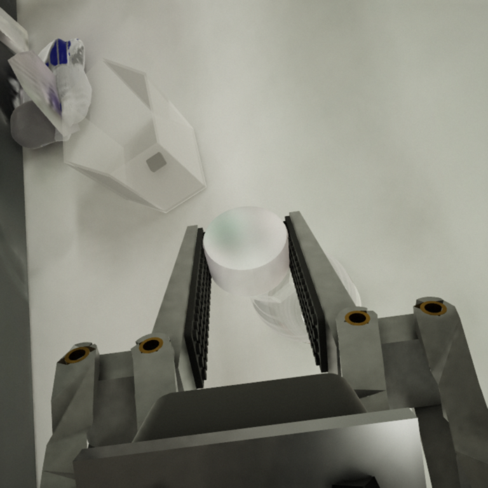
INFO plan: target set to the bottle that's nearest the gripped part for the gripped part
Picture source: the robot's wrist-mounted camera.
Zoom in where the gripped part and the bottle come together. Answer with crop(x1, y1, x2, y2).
crop(150, 200, 310, 360)
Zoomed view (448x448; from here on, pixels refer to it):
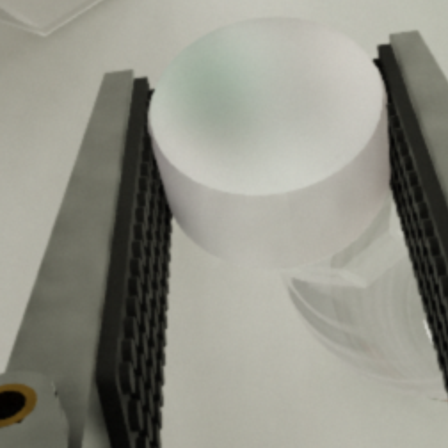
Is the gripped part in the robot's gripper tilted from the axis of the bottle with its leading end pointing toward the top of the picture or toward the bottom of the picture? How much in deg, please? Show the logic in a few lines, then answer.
Leading end at [278, 181]
10 mm back along its center line: [271, 139]
If it were straight, that would be at [258, 168]
The difference has a component of 30.1 px toward the top of the picture
At about 6.88 px/mm, that's 30.1 / 6.88 = 4.4 mm
Its back end leans asin(4.4 / 10) = 26° that way, so its leading end points toward the bottom of the picture
=> 26 degrees down
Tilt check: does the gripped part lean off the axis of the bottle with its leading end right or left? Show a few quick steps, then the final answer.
Leading end at [278, 181]
10 mm back along its center line: [271, 139]
If it were straight, that would be at [258, 168]
The difference has a component of 11.0 px right
At about 6.75 px/mm, that's 11.0 / 6.75 = 1.6 mm
Its back end leans asin(1.6 / 10) = 9° that way, so its leading end points left
=> Left
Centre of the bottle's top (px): [319, 193]
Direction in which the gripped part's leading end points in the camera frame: [0.10, 0.64, 0.76]
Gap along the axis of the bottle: 12.0 mm
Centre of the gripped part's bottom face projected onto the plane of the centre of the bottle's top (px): [299, 195]
